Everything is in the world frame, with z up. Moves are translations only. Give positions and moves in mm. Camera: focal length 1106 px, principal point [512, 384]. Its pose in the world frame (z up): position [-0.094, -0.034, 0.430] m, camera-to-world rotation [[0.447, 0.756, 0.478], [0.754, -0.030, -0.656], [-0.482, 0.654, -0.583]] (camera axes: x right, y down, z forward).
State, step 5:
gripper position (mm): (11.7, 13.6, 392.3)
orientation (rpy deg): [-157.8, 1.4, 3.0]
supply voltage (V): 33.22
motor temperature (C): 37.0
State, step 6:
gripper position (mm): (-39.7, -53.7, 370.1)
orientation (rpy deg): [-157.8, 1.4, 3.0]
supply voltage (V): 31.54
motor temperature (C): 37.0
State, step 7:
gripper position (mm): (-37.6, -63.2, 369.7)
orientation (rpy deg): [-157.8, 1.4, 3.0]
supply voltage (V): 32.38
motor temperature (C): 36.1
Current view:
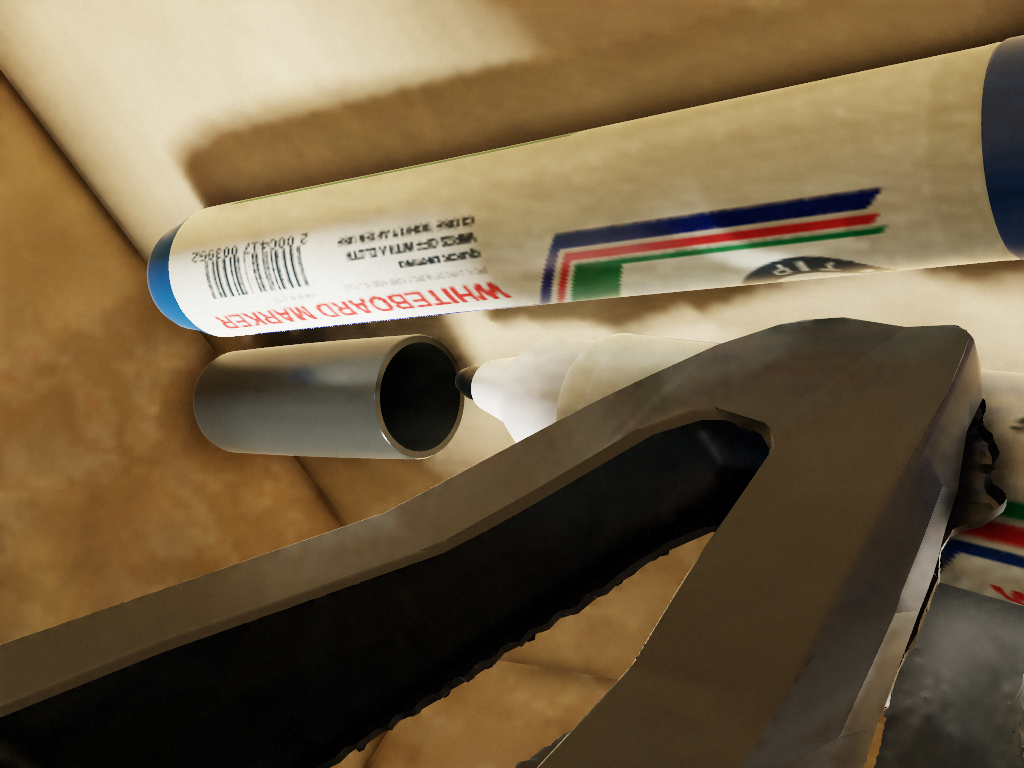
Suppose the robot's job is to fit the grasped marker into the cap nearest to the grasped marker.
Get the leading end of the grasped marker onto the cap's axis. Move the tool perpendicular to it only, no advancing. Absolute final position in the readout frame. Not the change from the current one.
(-36.3, -63.2, 371.0)

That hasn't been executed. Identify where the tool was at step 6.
(-39.7, -53.7, 370.1)
